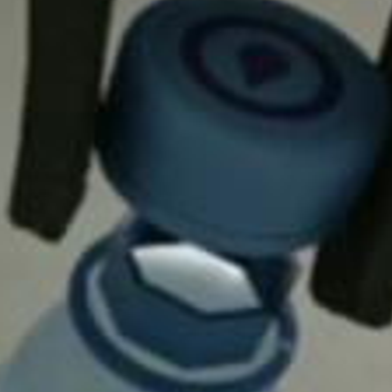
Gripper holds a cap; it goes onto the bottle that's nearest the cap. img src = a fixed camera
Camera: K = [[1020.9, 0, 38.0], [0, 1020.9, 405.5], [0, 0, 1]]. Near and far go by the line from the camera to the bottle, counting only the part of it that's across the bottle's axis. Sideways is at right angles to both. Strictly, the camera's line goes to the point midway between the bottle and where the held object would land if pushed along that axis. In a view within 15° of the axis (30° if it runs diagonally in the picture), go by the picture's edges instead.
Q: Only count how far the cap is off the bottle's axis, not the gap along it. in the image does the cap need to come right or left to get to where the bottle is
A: right

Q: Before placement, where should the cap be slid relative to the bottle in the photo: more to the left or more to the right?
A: It should be slid more to the right.

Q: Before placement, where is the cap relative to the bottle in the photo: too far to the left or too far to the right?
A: It's too far to the left.

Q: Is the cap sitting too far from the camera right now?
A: No

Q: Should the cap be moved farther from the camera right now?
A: Yes

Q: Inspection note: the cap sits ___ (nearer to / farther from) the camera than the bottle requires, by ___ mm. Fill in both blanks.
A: Nearer to, 2 mm
